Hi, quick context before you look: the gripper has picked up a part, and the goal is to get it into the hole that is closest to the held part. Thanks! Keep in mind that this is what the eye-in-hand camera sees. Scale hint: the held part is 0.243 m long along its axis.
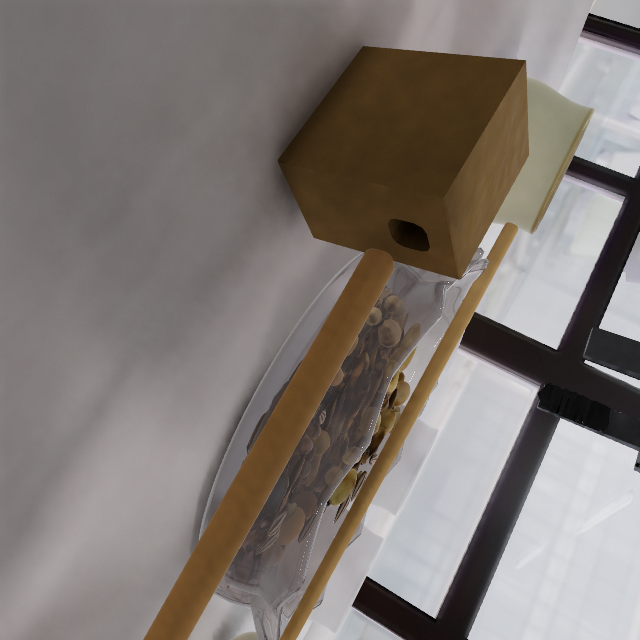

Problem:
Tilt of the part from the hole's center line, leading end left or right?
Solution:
left
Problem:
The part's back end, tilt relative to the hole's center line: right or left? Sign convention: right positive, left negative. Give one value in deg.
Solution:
2.0
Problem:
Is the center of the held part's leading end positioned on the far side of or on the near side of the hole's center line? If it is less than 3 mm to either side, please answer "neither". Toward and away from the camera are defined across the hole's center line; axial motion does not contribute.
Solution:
neither
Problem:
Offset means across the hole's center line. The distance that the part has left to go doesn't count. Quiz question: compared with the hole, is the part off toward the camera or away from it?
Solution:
Away from it
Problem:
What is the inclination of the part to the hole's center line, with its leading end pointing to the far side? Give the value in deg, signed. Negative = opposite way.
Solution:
-1.7
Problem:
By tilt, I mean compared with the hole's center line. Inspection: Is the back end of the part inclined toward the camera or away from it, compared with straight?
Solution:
The back end is inclined 1.7° away from the camera.
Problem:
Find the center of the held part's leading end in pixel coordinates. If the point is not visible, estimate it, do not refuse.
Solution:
(382, 256)
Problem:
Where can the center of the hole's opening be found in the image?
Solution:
(408, 235)
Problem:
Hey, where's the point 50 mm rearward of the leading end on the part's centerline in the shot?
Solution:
(274, 446)
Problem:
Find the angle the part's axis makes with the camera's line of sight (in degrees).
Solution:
63.6 degrees
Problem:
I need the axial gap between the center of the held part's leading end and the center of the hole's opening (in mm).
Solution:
7.3 mm
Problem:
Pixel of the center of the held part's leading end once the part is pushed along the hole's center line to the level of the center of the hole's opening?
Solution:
(396, 233)
